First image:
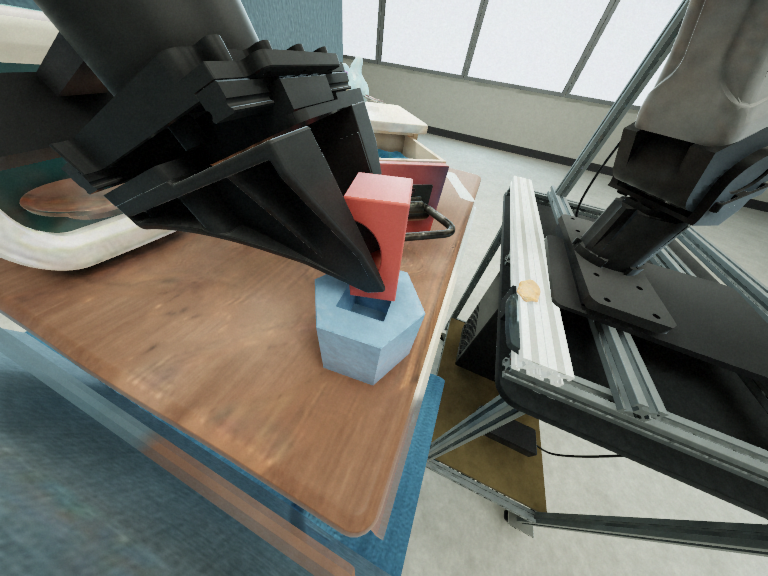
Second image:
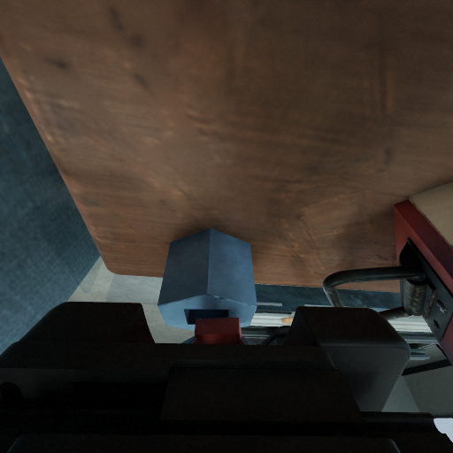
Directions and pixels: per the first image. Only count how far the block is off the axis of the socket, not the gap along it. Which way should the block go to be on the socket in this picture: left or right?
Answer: left
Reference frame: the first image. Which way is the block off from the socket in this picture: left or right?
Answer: right
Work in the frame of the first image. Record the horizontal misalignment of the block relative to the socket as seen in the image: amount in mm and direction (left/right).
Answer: 3.9 mm right
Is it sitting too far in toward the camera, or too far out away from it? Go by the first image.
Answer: Too far out away from it
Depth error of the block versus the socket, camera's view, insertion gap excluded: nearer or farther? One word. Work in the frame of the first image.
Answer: farther
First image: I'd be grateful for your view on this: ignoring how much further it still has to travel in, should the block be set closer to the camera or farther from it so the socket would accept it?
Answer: closer
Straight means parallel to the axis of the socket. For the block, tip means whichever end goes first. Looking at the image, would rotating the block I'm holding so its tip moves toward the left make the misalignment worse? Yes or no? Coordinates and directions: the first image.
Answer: No
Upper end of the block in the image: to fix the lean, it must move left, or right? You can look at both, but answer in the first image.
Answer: right
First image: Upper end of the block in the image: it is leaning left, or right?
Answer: left
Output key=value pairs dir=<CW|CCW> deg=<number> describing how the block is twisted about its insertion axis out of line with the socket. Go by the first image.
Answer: dir=CCW deg=9
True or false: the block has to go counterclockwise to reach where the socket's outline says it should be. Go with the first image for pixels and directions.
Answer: False.
